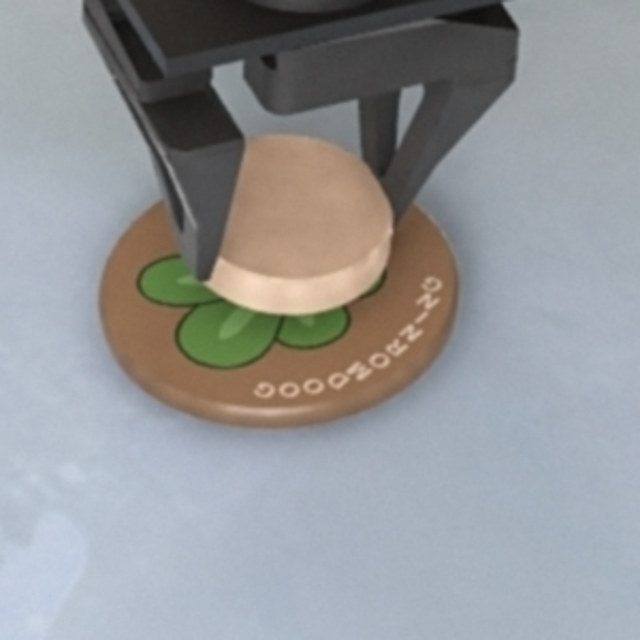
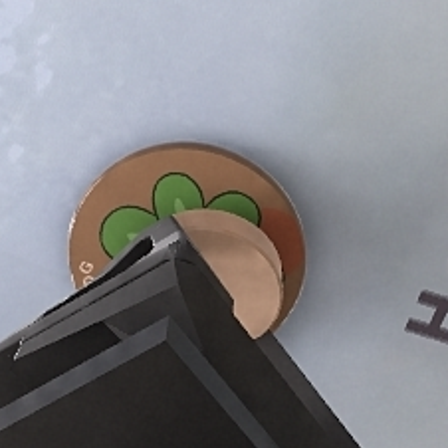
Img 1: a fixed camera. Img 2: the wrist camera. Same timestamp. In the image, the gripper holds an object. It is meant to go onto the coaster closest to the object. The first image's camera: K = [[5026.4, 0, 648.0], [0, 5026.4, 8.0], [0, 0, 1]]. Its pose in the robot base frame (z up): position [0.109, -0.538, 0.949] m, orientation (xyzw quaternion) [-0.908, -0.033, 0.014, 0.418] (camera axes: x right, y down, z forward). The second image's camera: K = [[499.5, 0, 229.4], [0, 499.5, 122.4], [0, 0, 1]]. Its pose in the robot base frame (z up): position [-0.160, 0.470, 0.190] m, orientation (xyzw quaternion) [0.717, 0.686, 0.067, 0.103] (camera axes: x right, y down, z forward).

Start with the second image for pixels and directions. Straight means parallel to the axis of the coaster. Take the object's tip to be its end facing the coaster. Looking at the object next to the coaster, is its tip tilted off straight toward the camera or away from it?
Its tip is tilted off toward the camera.
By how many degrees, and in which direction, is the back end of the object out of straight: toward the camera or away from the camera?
7°, away from the camera
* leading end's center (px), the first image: (284, 242)
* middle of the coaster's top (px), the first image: (278, 282)
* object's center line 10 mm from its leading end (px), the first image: (287, 216)
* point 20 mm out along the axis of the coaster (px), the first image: (275, 228)
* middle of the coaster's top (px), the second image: (185, 262)
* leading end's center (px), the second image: (208, 270)
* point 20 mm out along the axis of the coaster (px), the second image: (178, 290)
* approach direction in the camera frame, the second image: [0.05, -0.24, 0.97]
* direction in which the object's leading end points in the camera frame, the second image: [0.07, -0.35, 0.93]
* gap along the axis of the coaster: 5.8 mm
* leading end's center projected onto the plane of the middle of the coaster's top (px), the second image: (210, 263)
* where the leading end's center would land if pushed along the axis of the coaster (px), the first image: (285, 257)
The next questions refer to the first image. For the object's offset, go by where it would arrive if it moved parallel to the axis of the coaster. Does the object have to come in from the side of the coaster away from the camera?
Yes
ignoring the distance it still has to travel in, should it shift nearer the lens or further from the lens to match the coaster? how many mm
nearer the lens, 9.6 mm
